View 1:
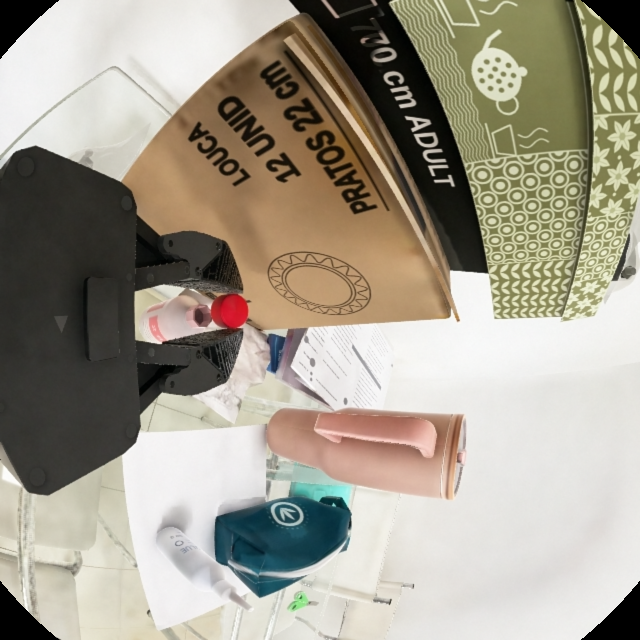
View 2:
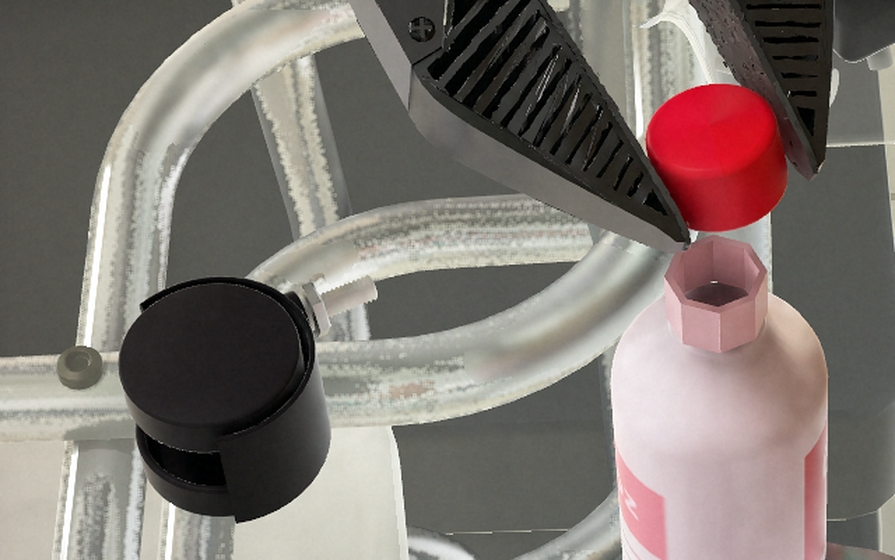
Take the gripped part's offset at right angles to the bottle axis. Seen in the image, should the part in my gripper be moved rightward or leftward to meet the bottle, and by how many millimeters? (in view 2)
Leftward, 1.6 mm
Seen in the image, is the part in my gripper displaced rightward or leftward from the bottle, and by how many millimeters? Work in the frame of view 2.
Rightward, 1.6 mm
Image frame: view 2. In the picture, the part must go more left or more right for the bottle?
More left
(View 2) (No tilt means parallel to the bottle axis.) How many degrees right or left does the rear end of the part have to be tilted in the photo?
7° right.
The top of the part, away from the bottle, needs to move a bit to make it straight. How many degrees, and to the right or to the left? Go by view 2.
7° to the right
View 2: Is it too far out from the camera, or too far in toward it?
Too far in toward the camera, 1.9 mm.
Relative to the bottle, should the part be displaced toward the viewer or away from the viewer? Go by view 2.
Away from the viewer
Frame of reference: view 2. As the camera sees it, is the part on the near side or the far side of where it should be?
the near side
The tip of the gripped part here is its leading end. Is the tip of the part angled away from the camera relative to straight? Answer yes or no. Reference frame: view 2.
no
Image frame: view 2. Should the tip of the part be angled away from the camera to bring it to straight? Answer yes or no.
yes
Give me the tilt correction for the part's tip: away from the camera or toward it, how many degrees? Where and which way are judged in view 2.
Away from the camera, 3°
